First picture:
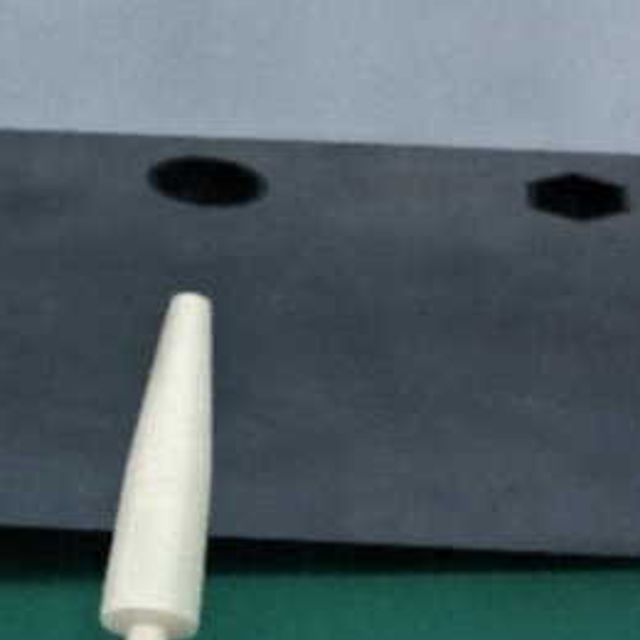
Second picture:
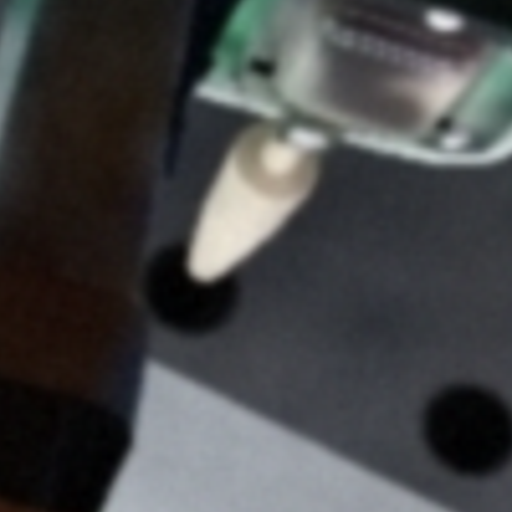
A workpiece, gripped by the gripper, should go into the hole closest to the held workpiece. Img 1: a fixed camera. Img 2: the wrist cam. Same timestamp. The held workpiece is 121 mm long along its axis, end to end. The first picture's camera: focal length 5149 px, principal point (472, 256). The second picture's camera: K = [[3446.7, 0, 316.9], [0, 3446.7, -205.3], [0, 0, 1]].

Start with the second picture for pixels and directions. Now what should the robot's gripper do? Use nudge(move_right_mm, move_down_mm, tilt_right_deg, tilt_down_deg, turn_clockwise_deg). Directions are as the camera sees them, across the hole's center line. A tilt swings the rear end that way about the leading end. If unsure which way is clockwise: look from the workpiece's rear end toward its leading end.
nudge(1.0, -1.7, 0, 0, 0)
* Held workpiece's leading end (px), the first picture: (191, 301)
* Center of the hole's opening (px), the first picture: (207, 182)
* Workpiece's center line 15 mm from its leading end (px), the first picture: (165, 497)
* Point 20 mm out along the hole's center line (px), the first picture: (175, 438)
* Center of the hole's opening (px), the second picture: (189, 288)
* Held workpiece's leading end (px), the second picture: (204, 265)
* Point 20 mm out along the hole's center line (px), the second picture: (244, 206)
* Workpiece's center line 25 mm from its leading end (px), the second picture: (278, 157)
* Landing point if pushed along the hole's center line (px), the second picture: (177, 306)
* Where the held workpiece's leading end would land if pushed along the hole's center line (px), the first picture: (207, 170)

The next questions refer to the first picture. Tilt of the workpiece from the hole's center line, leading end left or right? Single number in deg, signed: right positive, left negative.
0
